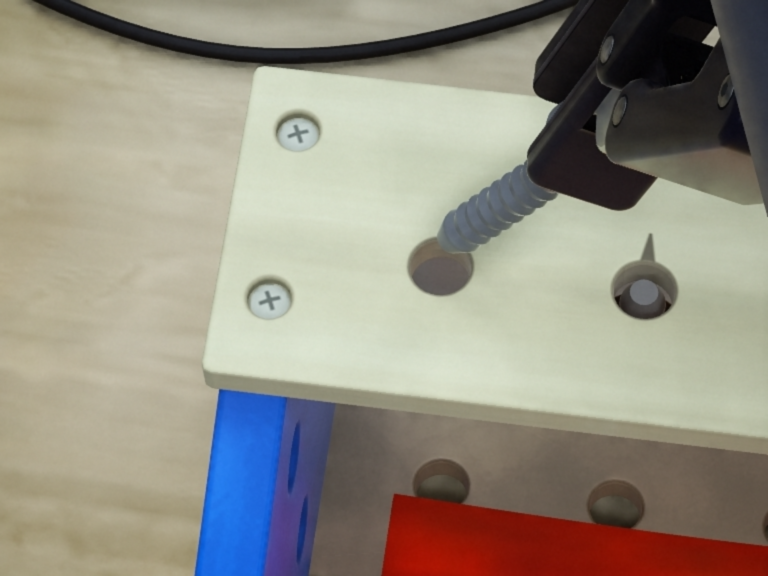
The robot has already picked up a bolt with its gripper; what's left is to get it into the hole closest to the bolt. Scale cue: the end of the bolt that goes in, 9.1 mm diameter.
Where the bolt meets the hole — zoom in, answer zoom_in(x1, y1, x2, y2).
zoom_in(380, 160, 610, 390)
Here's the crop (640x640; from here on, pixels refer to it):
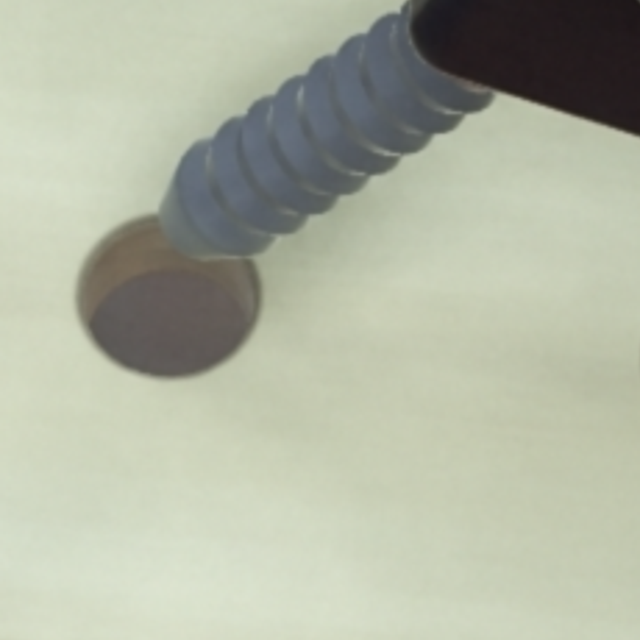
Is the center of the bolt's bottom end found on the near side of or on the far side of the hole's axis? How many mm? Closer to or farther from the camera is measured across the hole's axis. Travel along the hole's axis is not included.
Far side, 2.4 mm
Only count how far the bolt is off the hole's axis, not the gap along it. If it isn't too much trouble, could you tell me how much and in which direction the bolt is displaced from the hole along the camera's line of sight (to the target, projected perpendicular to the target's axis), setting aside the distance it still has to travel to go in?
2.4 mm away from the camera
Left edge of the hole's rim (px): (81, 295)
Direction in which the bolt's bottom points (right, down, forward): [-0.60, 0.39, 0.70]
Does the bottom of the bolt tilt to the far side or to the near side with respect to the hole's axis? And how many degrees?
Near side, 4°
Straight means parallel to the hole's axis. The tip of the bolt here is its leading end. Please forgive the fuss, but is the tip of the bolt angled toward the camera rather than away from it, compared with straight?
Yes
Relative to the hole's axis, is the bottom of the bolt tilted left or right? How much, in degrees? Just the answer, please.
Left, 38°
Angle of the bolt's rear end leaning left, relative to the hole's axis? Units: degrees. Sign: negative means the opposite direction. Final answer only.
-38
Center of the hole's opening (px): (168, 295)
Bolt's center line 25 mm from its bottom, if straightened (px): (190, 56)
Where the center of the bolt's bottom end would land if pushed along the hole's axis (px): (190, 265)
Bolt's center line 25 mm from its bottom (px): (414, 75)
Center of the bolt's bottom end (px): (190, 223)
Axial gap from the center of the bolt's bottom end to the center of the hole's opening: 6.6 mm
